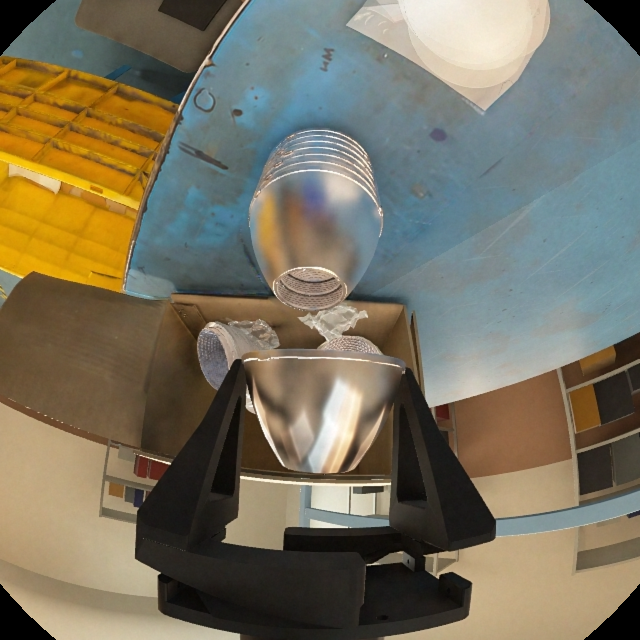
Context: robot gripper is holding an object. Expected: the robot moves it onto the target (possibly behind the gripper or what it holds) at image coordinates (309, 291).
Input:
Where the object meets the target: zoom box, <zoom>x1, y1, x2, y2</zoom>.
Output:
<zoom>100, 180, 440, 520</zoom>
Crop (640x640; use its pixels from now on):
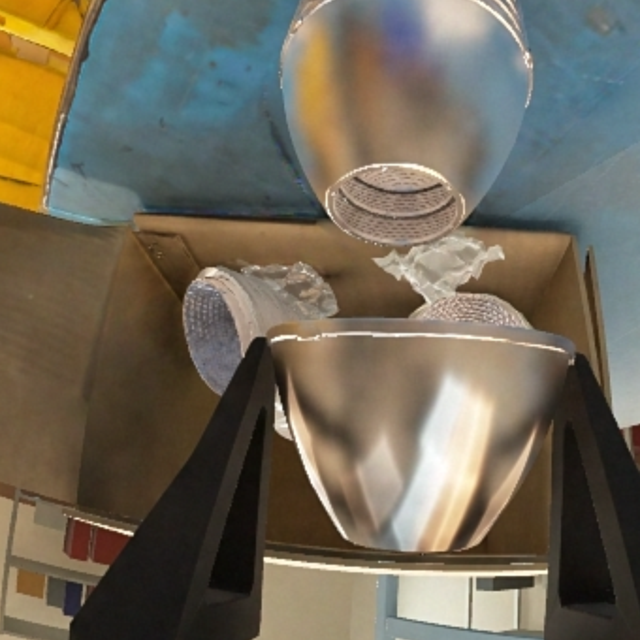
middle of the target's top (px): [395, 210]
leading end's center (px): [420, 346]
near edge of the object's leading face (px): [428, 318]
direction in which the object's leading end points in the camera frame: [0.05, -0.96, 0.28]
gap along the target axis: 25.7 mm
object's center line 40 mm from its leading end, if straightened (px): [413, 519]
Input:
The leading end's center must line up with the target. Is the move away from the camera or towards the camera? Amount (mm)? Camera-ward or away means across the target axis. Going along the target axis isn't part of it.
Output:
towards, 17.7 mm
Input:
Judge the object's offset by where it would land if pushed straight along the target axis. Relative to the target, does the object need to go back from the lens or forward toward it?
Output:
Forward toward the lens, 17.7 mm.
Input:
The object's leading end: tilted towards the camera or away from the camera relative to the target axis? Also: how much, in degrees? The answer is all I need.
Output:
towards, 14°
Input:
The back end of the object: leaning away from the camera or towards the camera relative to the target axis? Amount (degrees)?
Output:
away, 14°
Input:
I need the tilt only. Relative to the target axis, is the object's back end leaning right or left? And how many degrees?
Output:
0°
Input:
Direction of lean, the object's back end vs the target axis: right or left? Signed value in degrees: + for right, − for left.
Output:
0
